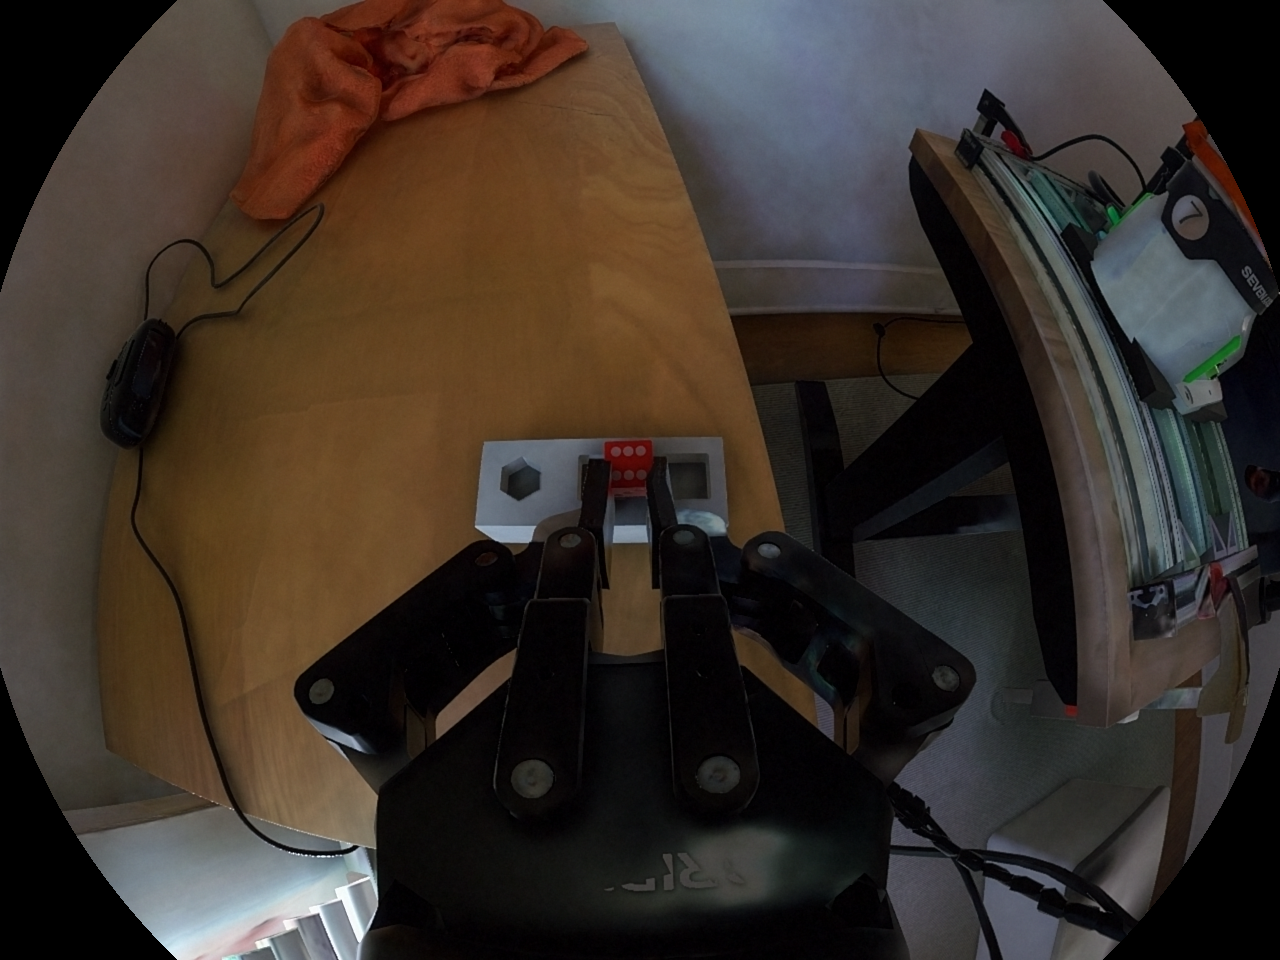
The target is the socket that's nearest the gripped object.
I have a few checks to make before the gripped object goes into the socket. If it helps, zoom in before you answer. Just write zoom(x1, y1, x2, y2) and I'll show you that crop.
zoom(520, 360, 700, 540)
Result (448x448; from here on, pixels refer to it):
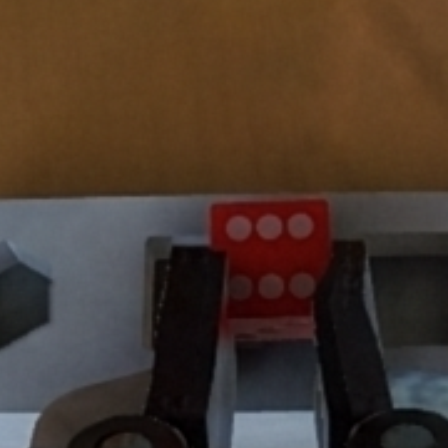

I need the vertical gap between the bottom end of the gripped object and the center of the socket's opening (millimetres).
3.6

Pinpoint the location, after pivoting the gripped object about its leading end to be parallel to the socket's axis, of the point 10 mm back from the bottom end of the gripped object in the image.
[272, 259]

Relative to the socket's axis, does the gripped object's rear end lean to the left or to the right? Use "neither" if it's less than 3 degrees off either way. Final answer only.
neither

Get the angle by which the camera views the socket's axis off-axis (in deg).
20

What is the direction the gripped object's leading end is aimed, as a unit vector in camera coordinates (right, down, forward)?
[0.02, 0.23, 0.97]

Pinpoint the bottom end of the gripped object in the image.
[274, 286]

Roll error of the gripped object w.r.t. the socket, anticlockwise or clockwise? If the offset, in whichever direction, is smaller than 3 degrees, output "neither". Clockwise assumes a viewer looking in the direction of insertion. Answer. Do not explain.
neither

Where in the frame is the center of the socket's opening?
[203, 291]

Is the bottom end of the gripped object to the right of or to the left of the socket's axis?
Right

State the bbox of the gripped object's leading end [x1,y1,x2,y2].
[218, 231, 332, 342]

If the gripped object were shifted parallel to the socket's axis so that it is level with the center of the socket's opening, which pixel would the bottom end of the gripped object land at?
[275, 295]

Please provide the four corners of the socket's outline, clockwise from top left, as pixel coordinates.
[145, 236], [264, 234], [264, 349], [141, 350]

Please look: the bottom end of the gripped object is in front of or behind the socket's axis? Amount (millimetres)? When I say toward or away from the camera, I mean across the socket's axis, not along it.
2.4 mm in front

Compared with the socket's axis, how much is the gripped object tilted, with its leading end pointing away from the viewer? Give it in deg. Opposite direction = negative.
5

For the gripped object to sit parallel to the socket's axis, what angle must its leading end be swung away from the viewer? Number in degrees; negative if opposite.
-5
